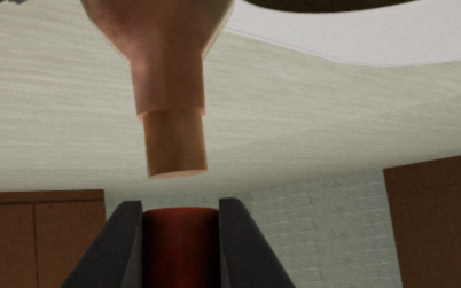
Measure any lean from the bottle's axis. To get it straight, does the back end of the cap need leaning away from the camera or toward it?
Away from the camera
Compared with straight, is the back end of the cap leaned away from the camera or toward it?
Toward the camera
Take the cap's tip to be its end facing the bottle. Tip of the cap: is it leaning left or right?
Right.
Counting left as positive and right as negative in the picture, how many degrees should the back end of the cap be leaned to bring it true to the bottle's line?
-5°
